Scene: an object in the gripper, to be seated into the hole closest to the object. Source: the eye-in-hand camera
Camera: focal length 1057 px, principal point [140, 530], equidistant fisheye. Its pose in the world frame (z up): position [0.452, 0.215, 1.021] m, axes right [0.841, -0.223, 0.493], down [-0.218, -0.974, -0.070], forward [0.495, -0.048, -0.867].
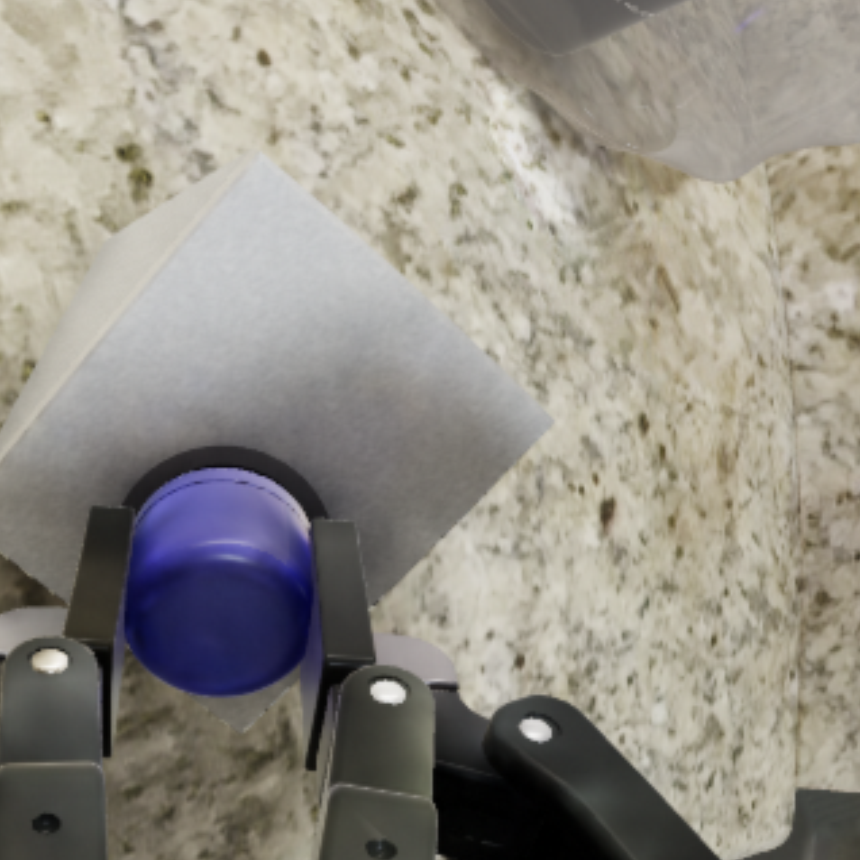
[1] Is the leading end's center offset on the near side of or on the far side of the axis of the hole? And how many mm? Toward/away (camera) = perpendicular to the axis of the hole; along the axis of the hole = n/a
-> near side, 3 mm
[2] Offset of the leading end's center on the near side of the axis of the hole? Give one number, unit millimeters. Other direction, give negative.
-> 3
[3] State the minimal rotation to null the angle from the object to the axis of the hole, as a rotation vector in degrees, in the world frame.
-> [-8, 3, -5]
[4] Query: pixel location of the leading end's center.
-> [221, 547]
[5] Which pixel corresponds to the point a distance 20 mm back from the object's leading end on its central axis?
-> [219, 618]
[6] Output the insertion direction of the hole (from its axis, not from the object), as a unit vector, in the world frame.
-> [0.61, 0.30, -0.74]
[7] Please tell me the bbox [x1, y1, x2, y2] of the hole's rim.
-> [131, 464, 314, 634]
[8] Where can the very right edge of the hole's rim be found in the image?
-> [314, 554]
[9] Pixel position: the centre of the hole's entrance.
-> [222, 552]
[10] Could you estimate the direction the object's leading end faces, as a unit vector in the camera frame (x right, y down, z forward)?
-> [0.08, -0.52, 0.85]
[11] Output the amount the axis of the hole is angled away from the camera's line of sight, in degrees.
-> 23°
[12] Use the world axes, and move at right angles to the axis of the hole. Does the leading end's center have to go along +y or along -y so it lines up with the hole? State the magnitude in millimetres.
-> -y, 3 mm
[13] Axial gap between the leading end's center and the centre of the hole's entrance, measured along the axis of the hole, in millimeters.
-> 6 mm
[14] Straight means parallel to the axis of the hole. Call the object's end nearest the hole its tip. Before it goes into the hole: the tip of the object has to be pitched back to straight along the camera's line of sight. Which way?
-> Away from the lens
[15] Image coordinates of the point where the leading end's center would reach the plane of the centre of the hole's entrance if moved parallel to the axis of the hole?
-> [222, 534]
